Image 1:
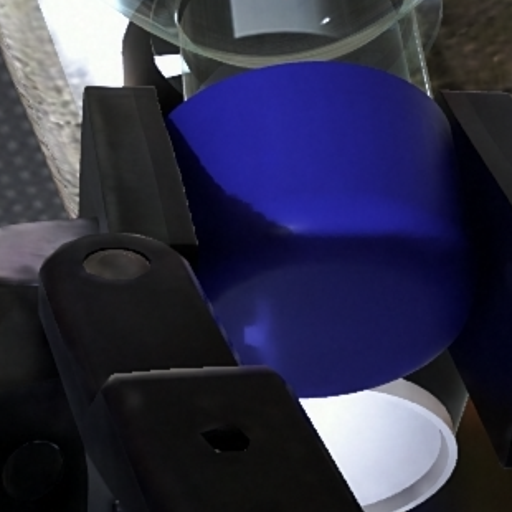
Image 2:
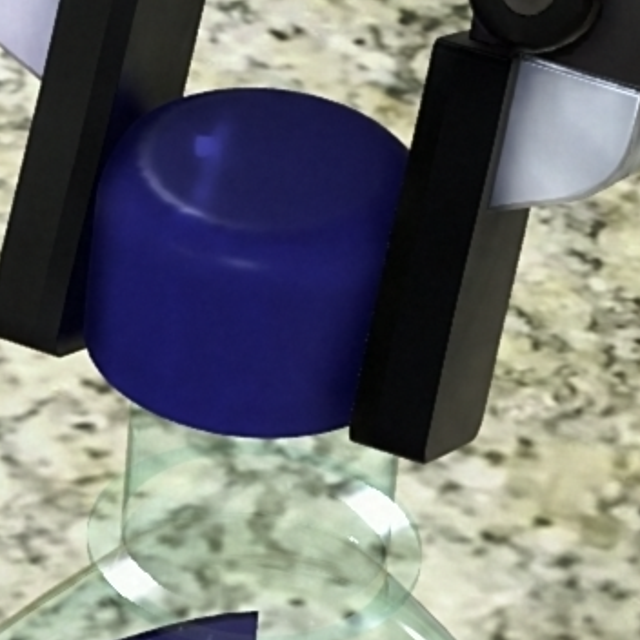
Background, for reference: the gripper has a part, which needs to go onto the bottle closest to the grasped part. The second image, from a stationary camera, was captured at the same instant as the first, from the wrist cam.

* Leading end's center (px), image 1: (294, 164)
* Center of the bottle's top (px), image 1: (309, 119)
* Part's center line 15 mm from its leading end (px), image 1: (312, 286)
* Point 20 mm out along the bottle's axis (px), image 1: (332, 273)
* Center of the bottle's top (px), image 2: (265, 419)
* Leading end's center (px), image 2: (251, 341)
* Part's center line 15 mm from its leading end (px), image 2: (264, 206)
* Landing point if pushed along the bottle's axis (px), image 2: (245, 405)
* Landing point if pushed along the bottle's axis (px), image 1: (287, 111)

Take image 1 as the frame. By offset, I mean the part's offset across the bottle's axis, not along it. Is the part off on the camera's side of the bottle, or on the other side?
the camera's side

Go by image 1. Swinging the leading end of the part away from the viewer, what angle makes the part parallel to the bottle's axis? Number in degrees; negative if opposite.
1
